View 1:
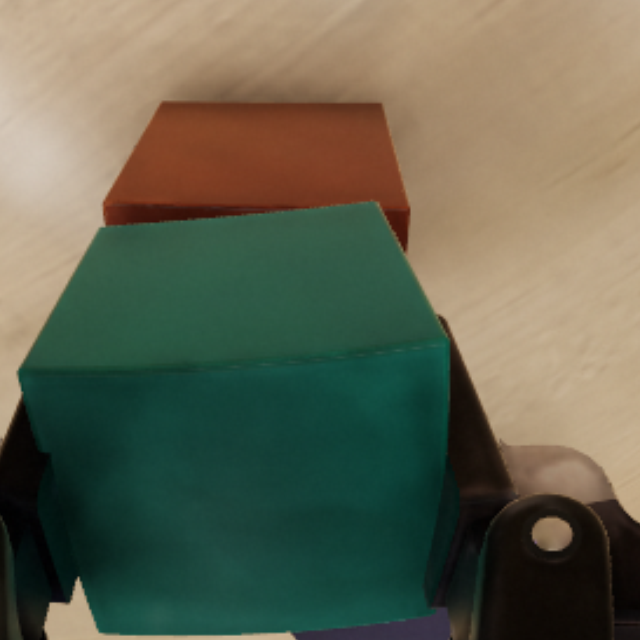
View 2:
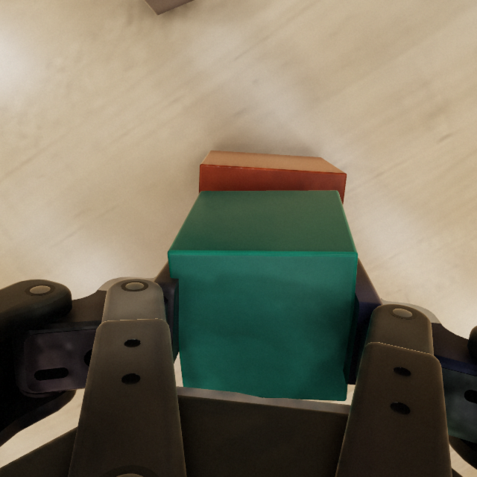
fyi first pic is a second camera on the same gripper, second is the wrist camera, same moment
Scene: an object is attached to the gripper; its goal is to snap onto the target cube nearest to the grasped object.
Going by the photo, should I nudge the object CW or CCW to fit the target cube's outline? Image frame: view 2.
Nudge it 5° CW.

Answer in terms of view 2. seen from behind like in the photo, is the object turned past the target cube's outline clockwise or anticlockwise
anticlockwise

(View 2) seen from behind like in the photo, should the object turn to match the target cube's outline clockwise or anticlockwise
clockwise

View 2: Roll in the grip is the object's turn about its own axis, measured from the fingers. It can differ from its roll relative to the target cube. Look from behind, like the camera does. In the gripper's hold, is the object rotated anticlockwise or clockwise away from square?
It's rotated anticlockwise by 5 degrees.

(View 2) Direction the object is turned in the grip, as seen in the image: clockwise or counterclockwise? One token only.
counterclockwise

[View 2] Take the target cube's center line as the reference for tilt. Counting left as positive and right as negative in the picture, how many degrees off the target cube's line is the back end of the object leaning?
7°

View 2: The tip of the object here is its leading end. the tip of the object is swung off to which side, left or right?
right

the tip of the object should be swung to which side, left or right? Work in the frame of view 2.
left

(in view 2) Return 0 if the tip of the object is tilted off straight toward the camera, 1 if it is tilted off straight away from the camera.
0

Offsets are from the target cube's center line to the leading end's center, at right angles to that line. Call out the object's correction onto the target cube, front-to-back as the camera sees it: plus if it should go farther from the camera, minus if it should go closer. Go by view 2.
-3 mm
